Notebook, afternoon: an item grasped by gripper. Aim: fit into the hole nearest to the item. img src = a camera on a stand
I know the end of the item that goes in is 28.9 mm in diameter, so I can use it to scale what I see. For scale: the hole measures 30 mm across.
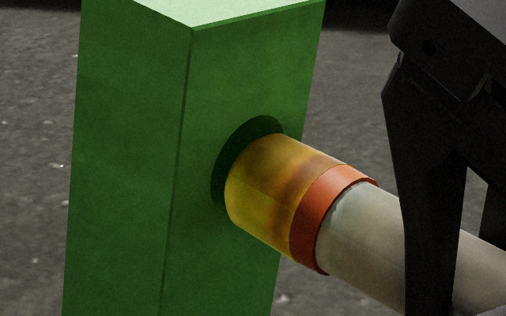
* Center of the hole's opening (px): (248, 165)
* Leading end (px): (254, 176)
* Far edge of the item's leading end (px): (276, 188)
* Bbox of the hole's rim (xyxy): [210, 115, 284, 214]
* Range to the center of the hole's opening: 28.0 cm
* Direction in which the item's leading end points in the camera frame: [-0.73, -0.39, 0.56]
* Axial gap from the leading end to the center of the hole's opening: 2.9 mm
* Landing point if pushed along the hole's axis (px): (246, 171)
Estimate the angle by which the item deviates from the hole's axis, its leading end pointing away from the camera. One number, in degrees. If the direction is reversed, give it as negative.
1
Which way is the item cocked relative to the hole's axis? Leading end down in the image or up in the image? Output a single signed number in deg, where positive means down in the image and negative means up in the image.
0
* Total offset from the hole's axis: 2.0 mm
